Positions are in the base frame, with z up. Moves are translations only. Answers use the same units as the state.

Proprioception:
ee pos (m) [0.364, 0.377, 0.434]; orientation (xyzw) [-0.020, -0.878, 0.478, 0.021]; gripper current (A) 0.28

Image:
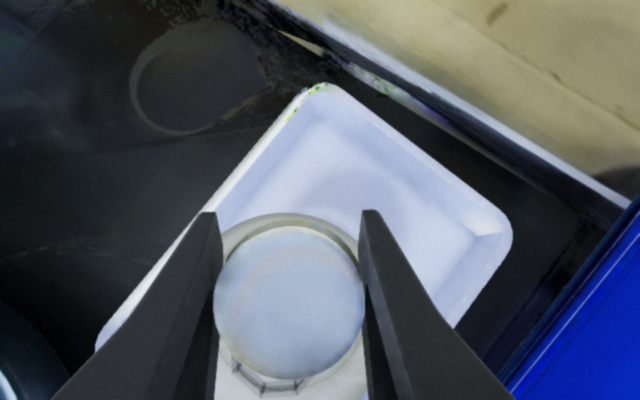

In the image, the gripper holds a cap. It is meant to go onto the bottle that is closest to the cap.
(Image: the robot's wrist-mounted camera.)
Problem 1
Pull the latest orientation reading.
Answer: [-0.020, -0.878, 0.478, 0.021]
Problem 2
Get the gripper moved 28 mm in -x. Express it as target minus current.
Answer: [-0.028, 0.000, 0.000]
